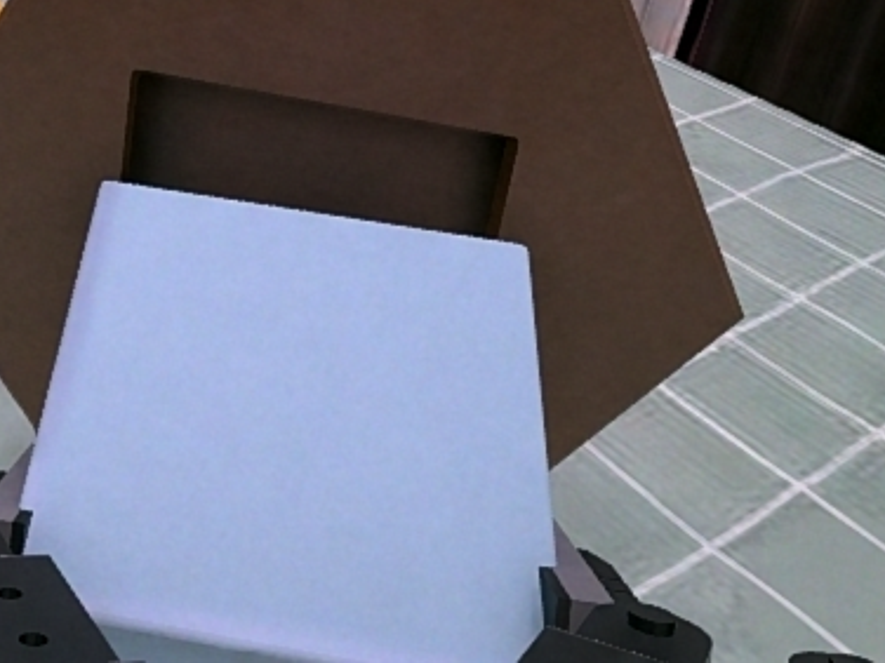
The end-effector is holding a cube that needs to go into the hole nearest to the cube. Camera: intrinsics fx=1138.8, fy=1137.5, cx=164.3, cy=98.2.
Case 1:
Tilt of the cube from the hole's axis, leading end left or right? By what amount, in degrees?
0°
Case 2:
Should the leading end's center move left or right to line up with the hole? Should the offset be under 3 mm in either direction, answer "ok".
ok
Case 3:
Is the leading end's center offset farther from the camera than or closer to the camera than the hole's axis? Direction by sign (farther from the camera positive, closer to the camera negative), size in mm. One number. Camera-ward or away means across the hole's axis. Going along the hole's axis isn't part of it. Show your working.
Leading end at (288, 333), hole at (293, 260)
Gap along the axis ≈ 16.7 mm
Pushed straight in, it lands at (293, 277)
Its miss has a component of 16.8 px farther from the camera
Scale that way ≈ 4.27 px/mm
Offset = 16.8 / 4.27 = 3.9 mm
So: +3.9
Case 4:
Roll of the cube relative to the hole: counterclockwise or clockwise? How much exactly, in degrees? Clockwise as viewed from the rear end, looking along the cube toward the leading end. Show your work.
Across its leading end, its midline runs from (93, 310) to (492, 358)
Matched to the hole, that would run from (93, 307) to (491, 361)
So it's rolled about 1° counterclockwise
So: counterclockwise, 1°
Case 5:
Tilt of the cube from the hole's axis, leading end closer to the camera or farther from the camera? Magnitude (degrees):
closer, 15°
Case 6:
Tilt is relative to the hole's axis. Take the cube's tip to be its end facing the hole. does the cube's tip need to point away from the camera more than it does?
yes
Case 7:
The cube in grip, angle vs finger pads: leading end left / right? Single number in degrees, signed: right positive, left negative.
+1
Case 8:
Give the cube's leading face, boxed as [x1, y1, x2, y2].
[79, 174, 536, 463]
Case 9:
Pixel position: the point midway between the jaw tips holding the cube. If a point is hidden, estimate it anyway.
(277, 546)
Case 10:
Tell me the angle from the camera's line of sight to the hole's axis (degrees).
36°
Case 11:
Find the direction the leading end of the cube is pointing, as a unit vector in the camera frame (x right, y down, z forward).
[0.16, -0.68, 0.72]
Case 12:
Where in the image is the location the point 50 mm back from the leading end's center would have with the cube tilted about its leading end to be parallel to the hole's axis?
(267, 565)
